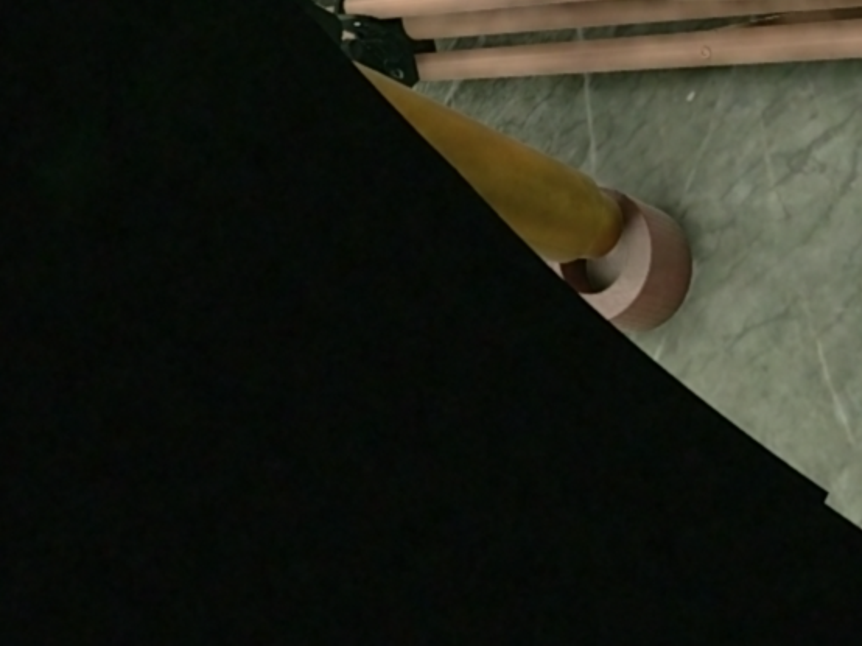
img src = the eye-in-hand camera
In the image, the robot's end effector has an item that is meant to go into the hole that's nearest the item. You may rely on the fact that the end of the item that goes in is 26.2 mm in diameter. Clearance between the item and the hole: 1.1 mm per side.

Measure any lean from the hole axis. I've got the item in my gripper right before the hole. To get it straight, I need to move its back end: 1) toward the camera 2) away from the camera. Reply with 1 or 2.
2
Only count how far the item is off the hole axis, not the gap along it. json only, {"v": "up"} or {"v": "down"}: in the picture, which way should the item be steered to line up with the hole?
{"v": "down"}
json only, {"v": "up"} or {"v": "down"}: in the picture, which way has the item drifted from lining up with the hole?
{"v": "up"}
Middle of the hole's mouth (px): [591, 253]
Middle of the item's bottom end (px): [594, 225]
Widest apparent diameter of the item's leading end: 67 px
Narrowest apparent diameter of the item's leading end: 56 px
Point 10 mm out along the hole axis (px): [576, 248]
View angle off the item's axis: 31 degrees
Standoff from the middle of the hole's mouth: 3 mm
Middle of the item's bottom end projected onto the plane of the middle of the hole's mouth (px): [598, 227]
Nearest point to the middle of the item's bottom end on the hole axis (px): [587, 252]
